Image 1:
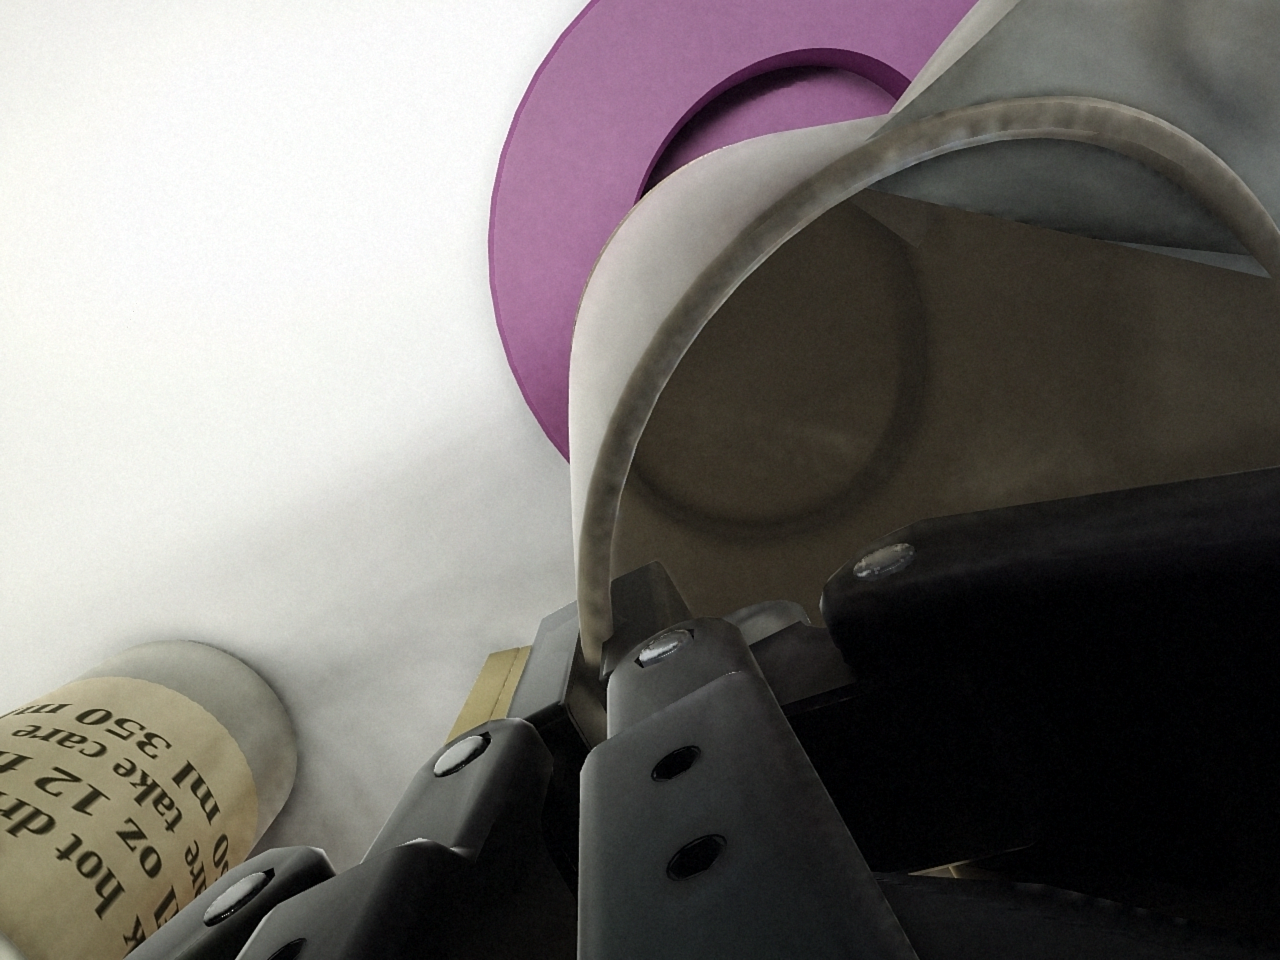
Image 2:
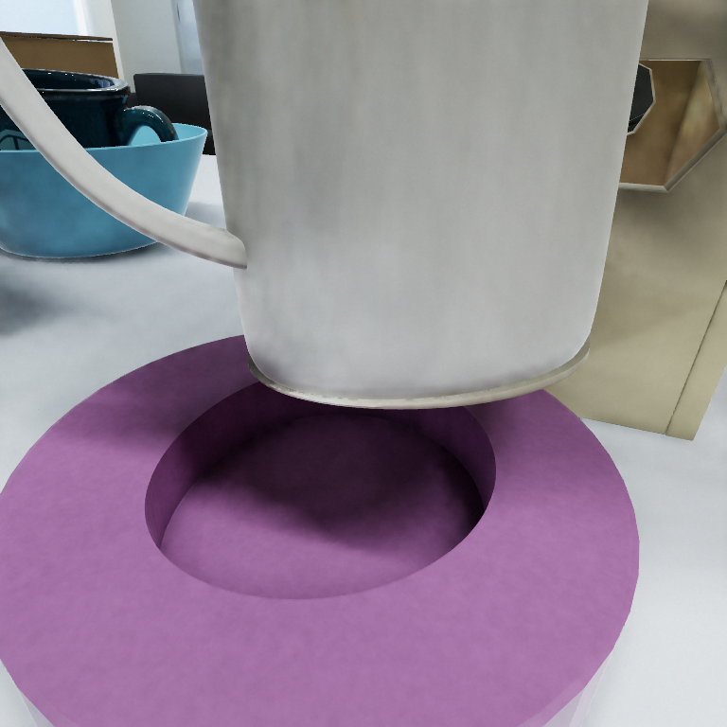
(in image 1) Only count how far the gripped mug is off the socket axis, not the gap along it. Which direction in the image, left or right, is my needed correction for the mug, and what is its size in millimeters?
Right, 12 mm
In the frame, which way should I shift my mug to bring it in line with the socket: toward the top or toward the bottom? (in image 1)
top
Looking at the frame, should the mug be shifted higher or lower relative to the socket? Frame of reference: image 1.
Higher
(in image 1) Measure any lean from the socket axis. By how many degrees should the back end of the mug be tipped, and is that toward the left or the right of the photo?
7.9°, toward the left.
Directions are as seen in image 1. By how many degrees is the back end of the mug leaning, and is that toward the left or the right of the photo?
7.9°, toward the right.
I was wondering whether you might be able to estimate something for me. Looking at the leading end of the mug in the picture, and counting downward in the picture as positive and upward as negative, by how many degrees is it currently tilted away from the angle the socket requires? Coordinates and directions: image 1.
-6.7°
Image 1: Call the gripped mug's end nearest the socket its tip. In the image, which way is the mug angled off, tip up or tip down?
Tip up
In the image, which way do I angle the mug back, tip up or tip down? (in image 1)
Tip down
